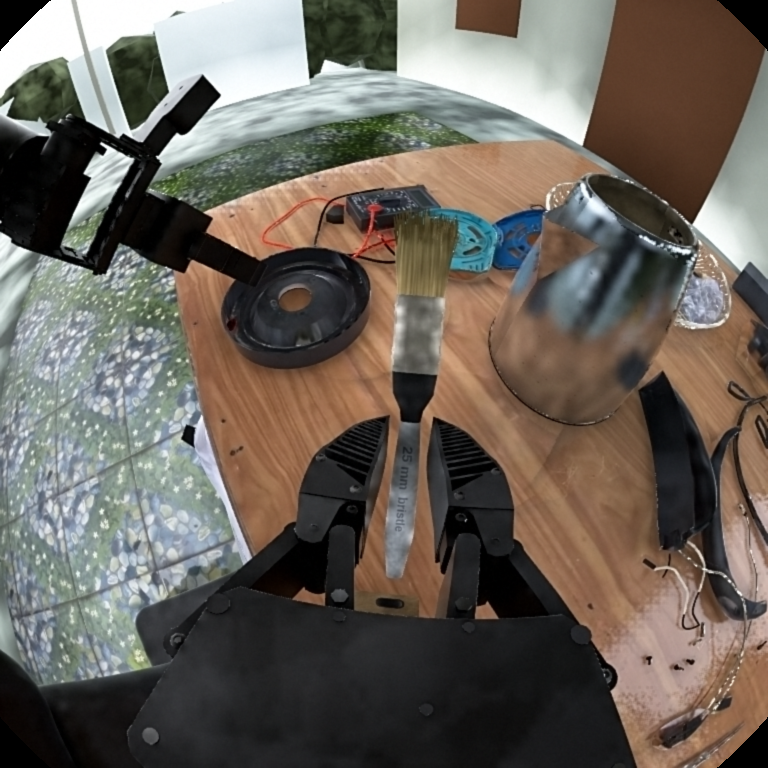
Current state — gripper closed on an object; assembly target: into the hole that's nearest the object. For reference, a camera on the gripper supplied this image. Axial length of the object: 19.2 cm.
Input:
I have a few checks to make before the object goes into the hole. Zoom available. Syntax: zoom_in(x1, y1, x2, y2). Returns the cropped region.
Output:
zoom_in(330, 470, 480, 620)
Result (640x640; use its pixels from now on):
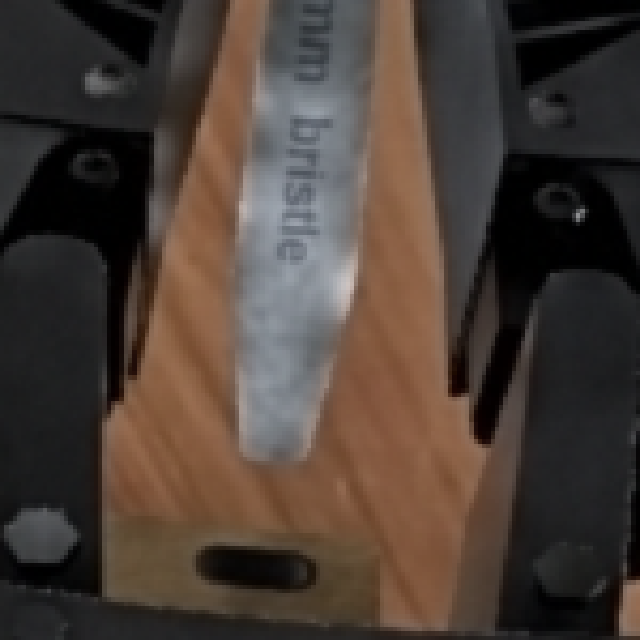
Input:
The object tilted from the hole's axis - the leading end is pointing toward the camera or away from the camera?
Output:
Away
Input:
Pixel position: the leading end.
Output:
[273, 448]
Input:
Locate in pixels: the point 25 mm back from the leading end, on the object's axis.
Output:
[290, 306]
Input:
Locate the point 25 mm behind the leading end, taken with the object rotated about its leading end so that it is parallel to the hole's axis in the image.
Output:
[293, 286]
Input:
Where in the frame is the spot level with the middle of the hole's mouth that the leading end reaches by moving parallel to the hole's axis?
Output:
[258, 566]
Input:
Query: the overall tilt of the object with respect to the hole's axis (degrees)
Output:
12°
